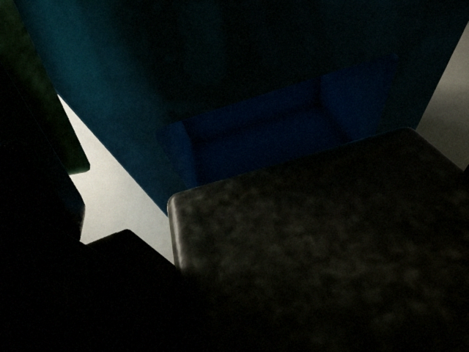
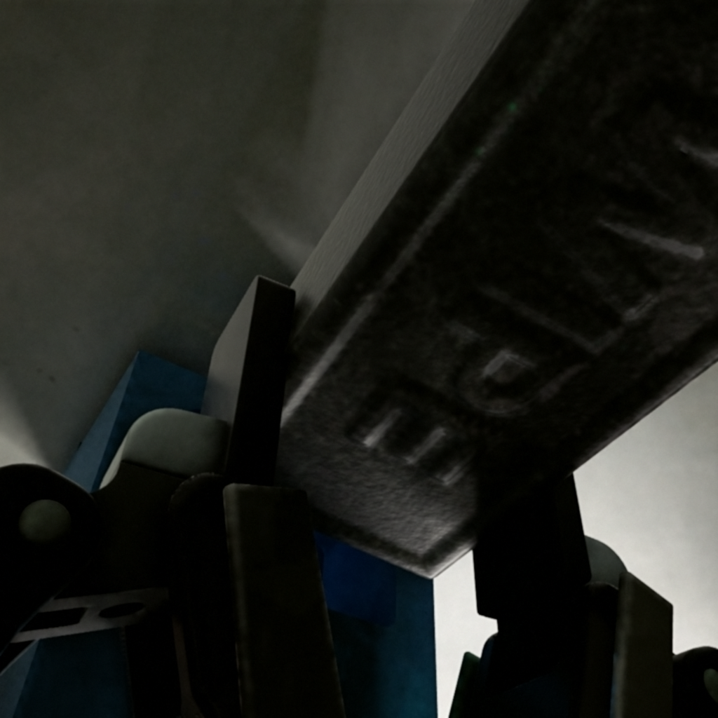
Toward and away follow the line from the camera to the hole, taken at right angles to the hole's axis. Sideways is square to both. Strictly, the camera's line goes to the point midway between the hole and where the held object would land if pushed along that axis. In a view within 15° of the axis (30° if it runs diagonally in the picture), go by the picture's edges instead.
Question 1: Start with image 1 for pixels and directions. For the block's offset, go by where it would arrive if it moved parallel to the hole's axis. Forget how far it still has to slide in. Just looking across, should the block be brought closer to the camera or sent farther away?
closer
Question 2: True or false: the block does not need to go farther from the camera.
True
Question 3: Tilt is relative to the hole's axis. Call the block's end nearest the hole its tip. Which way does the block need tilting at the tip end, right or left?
Right
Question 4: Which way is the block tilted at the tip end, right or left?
Left
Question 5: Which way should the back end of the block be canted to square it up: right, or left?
It should be canted left.
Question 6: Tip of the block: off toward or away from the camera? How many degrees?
Toward, 2.0°
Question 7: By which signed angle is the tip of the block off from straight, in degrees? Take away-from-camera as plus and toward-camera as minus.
-2.0°
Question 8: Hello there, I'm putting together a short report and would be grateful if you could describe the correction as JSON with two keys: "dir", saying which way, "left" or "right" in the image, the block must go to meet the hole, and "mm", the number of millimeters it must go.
{"dir": "right", "mm": 3}
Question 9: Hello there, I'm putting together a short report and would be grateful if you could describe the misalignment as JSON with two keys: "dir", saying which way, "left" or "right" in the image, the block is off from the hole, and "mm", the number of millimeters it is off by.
{"dir": "left", "mm": 3}
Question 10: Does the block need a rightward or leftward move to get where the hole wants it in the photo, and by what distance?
Rightward, 3 mm
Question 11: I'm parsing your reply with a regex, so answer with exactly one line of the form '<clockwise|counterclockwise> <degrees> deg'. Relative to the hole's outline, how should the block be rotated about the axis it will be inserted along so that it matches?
counterclockwise 5.7 deg
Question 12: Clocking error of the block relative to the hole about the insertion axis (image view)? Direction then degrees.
CW 5.7 deg
